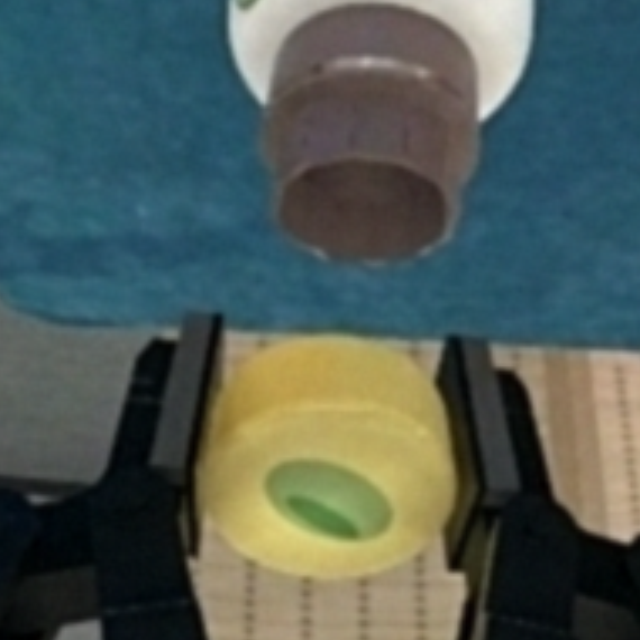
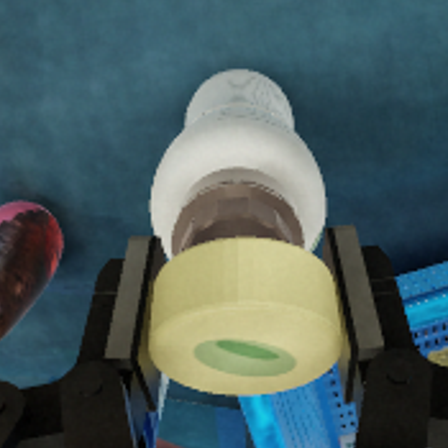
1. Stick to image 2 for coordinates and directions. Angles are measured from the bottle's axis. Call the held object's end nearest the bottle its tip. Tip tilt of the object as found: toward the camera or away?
As found, the tip is tilted 27.3° toward the camera.

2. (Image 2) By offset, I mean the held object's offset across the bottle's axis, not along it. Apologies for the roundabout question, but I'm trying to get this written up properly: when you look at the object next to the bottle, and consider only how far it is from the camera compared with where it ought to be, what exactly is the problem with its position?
It's too close to the camera

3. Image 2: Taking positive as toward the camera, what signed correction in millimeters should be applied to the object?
-11.9 mm

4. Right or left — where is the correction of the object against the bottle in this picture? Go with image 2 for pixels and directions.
Left
